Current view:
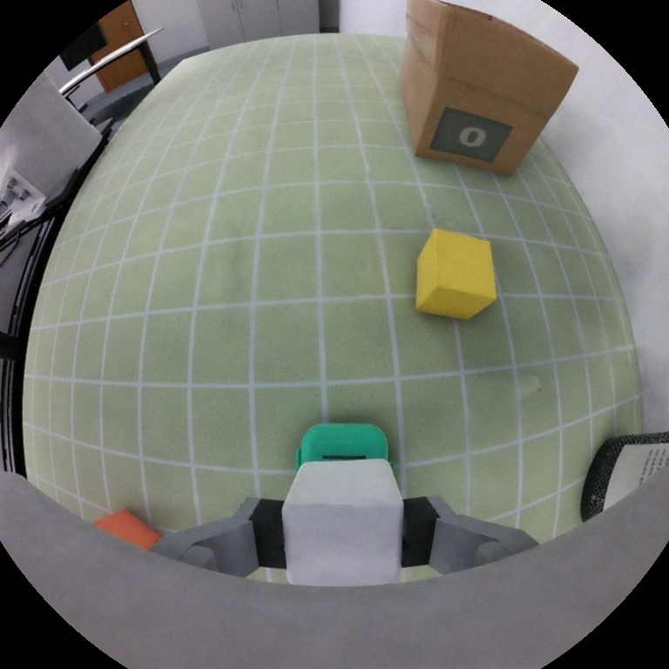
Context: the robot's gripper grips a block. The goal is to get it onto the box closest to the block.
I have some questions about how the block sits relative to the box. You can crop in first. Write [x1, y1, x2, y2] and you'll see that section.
[220, 420, 430, 630]
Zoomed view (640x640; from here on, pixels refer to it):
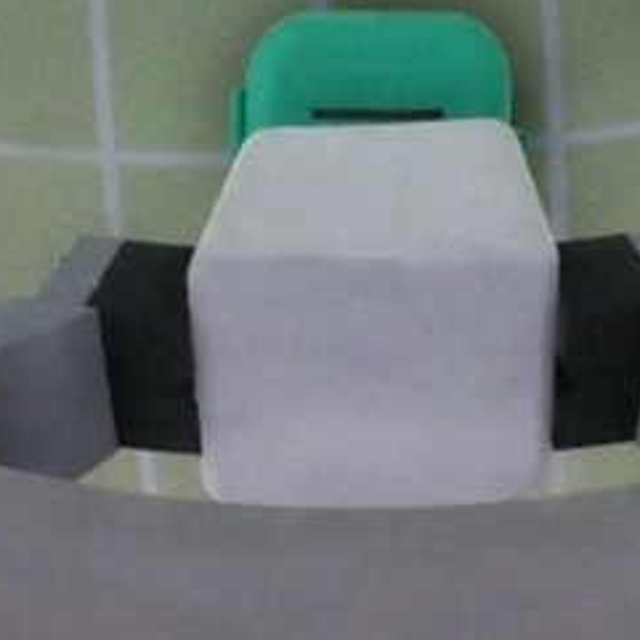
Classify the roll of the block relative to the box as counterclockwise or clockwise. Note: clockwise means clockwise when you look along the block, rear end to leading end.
Counterclockwise
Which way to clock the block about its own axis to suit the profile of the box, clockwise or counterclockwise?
Clockwise
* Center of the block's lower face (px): (379, 242)
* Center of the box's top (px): (377, 194)
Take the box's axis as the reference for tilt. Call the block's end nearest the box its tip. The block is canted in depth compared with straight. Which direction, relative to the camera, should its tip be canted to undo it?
Away from the camera
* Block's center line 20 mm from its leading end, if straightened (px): (387, 305)
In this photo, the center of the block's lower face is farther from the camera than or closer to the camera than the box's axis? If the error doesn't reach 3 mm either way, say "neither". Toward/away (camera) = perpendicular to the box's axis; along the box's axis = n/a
neither
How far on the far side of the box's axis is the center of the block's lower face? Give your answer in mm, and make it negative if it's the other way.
0.1
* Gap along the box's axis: 20.9 mm
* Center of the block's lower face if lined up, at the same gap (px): (382, 241)
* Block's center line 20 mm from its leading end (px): (385, 321)
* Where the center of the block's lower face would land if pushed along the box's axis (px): (374, 195)
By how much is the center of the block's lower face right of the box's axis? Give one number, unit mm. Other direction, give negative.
-0.4
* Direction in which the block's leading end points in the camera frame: [0.01, 0.17, 0.99]
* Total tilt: 5 degrees
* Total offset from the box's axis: 0.4 mm
